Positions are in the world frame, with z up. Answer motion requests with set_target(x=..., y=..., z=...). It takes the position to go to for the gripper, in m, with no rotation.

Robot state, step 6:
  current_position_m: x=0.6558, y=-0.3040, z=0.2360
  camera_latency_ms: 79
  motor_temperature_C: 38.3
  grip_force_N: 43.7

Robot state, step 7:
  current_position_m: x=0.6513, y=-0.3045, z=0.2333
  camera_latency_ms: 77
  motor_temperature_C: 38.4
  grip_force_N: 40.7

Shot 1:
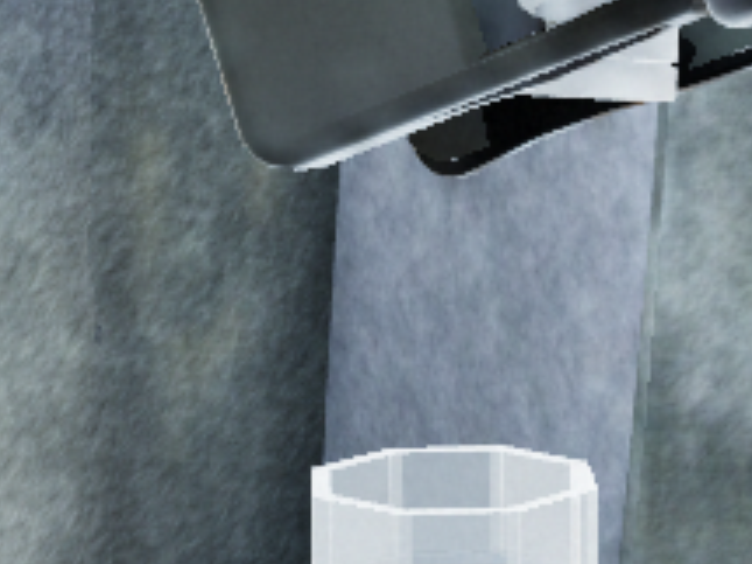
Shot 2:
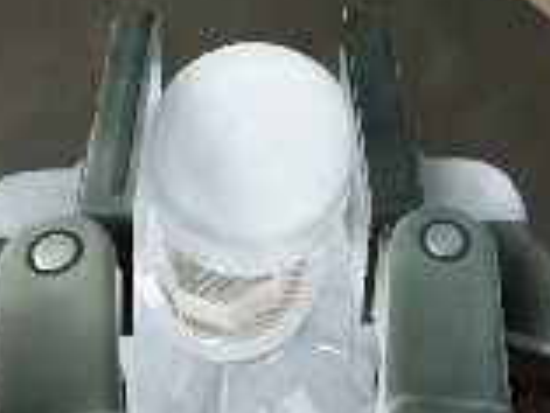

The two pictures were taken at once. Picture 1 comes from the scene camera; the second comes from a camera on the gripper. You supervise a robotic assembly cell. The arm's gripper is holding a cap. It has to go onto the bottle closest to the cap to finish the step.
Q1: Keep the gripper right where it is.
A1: set_target(x=0.6513, y=-0.3045, z=0.2333)
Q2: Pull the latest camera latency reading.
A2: 77 ms
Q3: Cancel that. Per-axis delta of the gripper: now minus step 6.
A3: x=-0.0045, y=-0.0005, z=-0.0027
